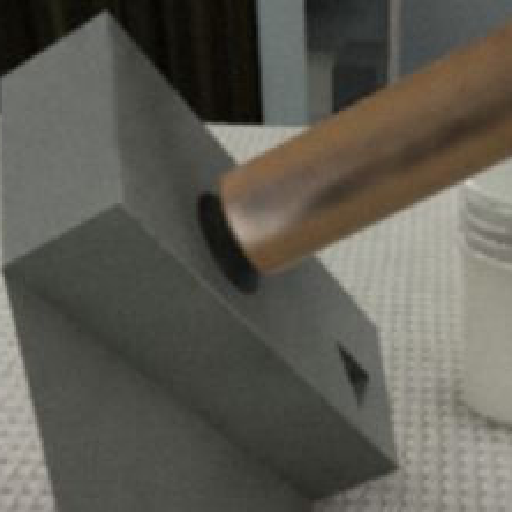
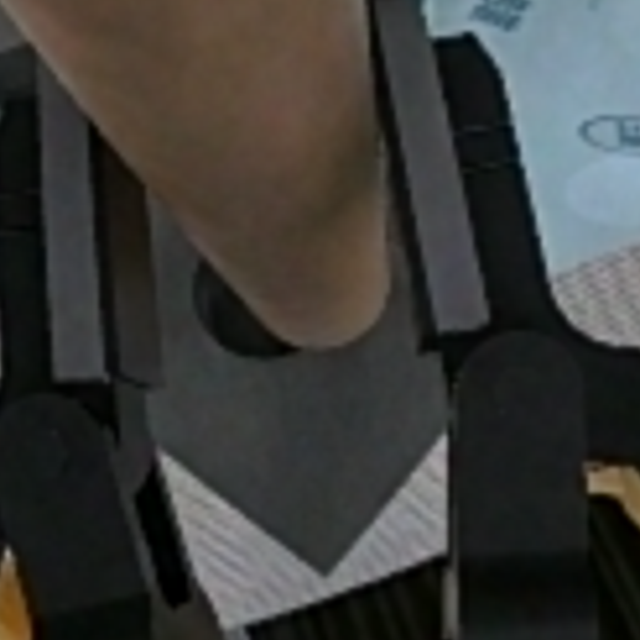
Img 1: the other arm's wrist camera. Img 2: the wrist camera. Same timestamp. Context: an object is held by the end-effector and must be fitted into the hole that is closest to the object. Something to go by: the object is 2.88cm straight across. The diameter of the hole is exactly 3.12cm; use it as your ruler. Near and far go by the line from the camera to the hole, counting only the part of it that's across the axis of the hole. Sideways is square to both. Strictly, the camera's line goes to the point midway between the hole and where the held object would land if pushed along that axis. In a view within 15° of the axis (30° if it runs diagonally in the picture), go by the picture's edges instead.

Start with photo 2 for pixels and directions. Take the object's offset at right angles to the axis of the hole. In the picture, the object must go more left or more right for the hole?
More left
